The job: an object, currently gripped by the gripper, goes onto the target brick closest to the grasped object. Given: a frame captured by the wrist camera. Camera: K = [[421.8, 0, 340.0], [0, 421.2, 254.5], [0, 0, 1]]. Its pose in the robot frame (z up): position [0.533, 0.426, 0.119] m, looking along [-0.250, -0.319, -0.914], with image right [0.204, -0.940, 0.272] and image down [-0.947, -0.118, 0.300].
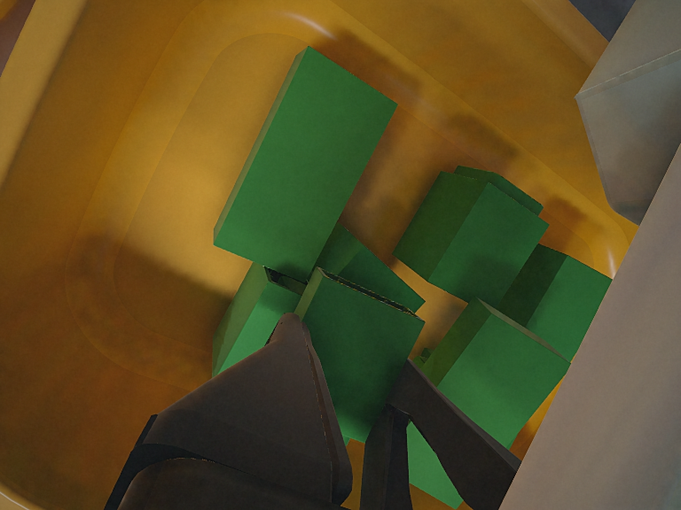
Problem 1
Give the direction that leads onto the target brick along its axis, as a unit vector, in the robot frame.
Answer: [0.00, 0.00, -1.00]
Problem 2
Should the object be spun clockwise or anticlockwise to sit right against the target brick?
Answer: clockwise
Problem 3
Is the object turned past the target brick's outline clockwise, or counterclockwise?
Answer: counterclockwise
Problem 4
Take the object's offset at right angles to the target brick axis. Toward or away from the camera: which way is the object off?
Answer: Toward the camera
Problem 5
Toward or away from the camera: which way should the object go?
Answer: Away from the camera
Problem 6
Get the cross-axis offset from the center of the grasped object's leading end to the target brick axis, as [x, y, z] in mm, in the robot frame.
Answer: [-8.5, 12.9, 0.0]
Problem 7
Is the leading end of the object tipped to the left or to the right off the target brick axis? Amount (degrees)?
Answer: right, 1.7°
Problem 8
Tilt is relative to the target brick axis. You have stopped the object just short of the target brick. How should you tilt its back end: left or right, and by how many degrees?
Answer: Right, 1.7°
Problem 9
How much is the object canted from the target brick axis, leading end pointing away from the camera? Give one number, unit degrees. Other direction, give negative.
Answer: +11.1
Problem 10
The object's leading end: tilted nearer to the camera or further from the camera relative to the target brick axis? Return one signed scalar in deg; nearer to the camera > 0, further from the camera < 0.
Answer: -11.1
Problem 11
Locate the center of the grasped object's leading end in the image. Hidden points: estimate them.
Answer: (335, 343)
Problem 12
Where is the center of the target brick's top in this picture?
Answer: (285, 350)
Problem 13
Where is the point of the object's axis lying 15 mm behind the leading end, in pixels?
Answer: (344, 362)
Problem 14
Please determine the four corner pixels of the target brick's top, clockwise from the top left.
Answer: (268, 280), (355, 317), (299, 412), (210, 385)
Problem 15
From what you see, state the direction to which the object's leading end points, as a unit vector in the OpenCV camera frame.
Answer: [-0.18, -0.14, 0.97]
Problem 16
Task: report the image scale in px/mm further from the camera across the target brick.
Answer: 2.7
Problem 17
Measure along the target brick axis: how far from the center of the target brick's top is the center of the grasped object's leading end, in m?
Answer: 0.009 m
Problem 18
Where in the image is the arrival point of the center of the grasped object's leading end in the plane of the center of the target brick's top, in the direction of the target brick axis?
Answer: (328, 329)
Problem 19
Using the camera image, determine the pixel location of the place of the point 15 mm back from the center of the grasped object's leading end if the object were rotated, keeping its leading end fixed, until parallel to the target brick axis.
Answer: (349, 370)
